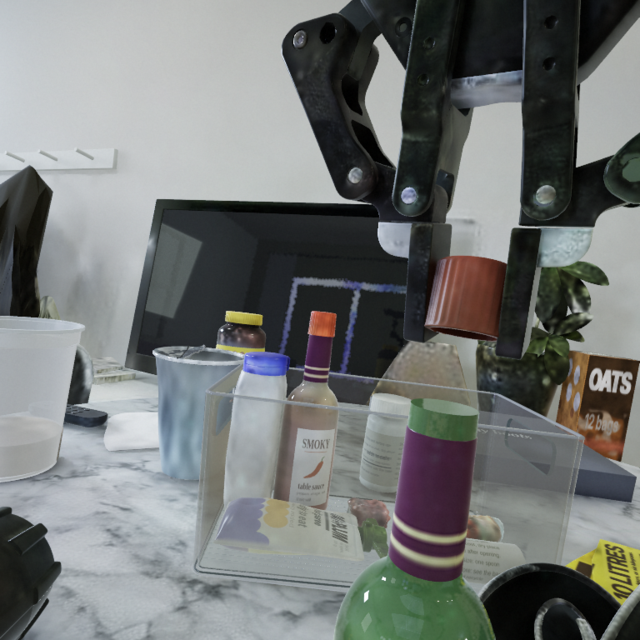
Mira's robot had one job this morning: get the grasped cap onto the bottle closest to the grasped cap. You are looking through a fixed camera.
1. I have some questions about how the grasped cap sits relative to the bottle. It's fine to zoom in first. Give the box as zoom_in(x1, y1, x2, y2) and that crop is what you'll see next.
zoom_in(320, 220, 570, 470)
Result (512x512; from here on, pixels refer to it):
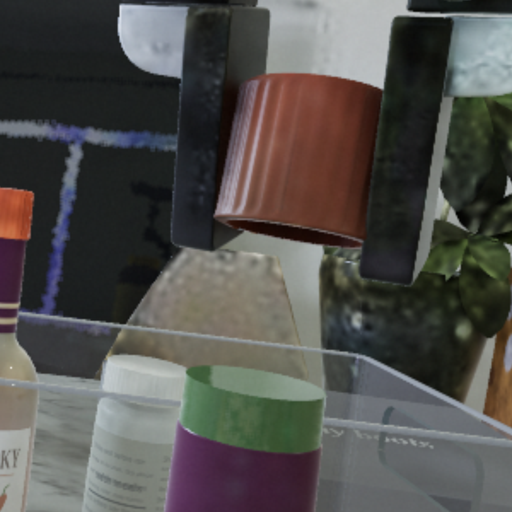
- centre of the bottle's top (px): (254, 381)
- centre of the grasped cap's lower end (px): (293, 234)
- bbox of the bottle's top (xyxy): [185, 364, 327, 400]
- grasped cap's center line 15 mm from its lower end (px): (311, 137)
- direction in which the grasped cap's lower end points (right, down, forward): [-0.21, 0.98, -0.08]
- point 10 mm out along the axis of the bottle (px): (263, 315)
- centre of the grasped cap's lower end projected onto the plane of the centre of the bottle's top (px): (273, 382)
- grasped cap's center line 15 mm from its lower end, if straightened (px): (306, 134)
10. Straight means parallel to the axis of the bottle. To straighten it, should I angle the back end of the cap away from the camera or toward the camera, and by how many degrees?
Toward the camera, 8 degrees
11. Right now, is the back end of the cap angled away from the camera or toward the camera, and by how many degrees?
Away from the camera, 8 degrees
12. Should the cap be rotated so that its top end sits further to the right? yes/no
no
